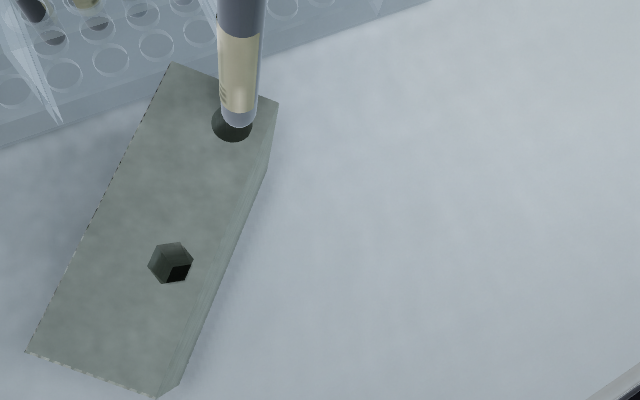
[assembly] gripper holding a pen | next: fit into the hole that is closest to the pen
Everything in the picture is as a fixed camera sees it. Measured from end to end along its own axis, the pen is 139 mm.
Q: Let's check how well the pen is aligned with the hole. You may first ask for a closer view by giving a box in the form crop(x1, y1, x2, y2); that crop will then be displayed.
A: crop(170, 50, 300, 180)
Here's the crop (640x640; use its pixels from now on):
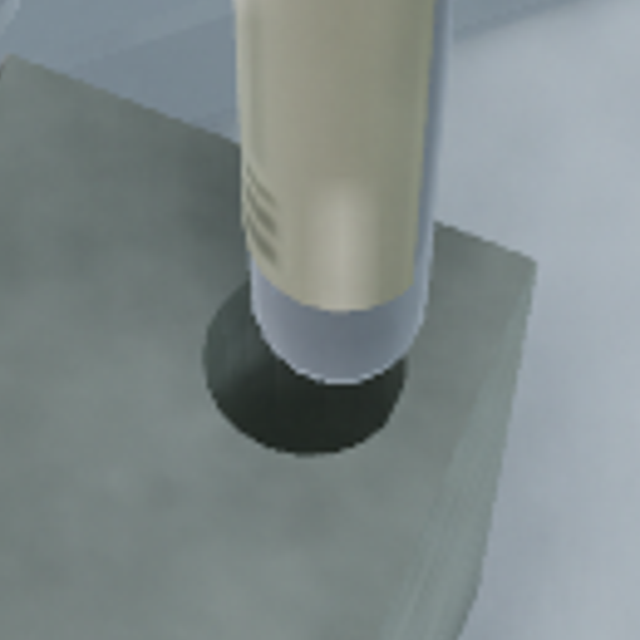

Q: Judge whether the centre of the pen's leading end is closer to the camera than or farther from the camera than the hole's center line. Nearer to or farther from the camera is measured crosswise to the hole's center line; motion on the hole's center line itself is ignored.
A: Farther

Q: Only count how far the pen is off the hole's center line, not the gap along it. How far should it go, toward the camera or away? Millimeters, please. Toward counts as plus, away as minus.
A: +1.5 mm

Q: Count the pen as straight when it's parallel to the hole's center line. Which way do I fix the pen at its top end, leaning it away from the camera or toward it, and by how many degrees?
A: Toward the camera, 3°

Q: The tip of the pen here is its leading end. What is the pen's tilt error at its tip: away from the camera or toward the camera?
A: The tip is off by 3° toward the camera.

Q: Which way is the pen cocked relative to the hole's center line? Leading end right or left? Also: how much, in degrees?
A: 0°

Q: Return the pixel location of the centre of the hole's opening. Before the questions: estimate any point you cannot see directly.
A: [307, 359]

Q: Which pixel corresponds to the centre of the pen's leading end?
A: [338, 321]

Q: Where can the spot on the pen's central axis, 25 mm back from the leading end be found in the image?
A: [344, 81]

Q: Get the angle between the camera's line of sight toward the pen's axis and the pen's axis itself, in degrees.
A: 27°

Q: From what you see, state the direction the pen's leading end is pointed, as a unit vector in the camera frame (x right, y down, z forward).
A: [-0.15, 0.31, 0.94]

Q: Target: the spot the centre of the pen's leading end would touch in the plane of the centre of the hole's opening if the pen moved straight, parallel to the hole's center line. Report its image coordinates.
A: [338, 336]

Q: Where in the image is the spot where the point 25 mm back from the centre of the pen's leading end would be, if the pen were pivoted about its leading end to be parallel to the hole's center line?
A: [342, 105]
